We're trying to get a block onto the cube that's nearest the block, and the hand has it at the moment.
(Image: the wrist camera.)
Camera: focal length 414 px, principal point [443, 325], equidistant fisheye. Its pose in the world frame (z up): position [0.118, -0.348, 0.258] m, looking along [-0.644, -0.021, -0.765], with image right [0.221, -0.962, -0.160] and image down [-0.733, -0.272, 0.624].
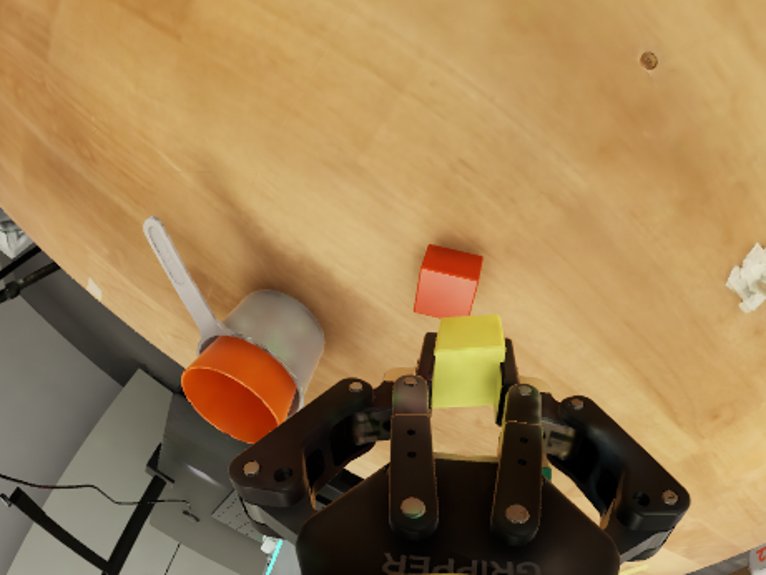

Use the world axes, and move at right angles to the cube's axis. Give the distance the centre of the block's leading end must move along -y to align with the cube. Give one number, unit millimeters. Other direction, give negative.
-16.1
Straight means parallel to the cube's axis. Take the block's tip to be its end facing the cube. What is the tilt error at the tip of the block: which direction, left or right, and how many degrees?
Left, 3°
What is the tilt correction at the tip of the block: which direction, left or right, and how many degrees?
Right, 3°
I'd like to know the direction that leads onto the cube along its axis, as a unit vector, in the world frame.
[0.00, 0.00, -1.00]
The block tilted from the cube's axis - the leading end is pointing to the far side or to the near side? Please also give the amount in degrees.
far side, 16 deg
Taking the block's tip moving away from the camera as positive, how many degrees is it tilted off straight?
16°
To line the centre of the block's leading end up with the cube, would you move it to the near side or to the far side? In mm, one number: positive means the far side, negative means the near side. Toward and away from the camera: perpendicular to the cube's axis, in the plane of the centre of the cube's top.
4.8
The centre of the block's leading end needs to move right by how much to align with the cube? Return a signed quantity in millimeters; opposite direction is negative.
-16.5
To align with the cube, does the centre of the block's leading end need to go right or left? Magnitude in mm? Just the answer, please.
left, 16.5 mm
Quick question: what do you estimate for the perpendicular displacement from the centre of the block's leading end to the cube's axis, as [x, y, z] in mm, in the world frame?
[-5.9, 16.1, 0.0]
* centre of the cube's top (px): [444, 297]
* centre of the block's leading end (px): [467, 342]
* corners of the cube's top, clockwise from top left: [419, 266], [479, 280], [467, 325], [412, 313]
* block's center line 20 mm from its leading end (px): [466, 362]
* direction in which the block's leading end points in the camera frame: [0.06, -0.40, 0.91]
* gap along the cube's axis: 37.9 mm
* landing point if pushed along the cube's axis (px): [475, 297]
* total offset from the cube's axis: 17.2 mm
